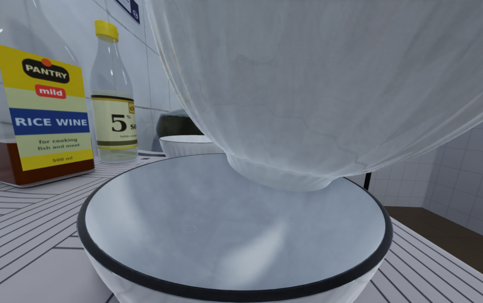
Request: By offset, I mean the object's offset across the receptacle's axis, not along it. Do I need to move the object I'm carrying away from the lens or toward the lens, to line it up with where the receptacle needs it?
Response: I need to move it toward the lens.

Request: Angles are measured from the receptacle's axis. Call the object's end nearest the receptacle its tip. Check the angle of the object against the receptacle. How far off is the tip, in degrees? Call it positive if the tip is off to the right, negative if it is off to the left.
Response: -6.2°

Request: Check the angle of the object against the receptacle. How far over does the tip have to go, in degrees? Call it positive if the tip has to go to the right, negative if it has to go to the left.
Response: +6.2°

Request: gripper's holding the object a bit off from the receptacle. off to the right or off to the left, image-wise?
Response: to the right

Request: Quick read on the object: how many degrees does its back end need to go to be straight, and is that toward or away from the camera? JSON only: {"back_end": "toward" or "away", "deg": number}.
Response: {"back_end": "away", "deg": 10.2}

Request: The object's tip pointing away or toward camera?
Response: away

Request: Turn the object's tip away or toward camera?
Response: toward
